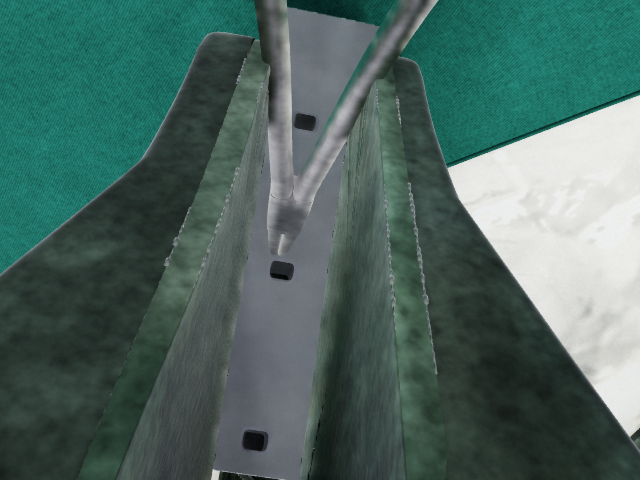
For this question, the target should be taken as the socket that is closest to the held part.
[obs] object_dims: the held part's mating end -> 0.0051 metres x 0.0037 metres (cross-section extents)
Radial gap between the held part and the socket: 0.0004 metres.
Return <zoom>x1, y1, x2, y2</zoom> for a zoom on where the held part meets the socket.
<zoom>210, 190, 340, 320</zoom>
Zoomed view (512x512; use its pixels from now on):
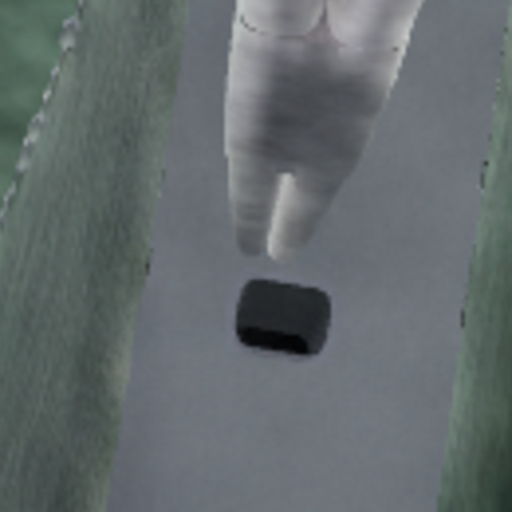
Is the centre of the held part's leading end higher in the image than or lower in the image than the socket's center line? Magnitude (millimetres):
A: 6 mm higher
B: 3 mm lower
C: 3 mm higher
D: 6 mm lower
B
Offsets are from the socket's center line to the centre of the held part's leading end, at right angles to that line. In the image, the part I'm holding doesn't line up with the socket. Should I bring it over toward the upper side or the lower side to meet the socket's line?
upper
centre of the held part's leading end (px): x=267, y=243
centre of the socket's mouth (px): x=283, y=317
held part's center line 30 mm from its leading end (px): x=315, y=57
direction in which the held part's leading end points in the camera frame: [-0.12, 0.28, 0.95]
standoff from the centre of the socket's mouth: 27 mm
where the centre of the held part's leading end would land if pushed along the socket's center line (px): x=224, y=362
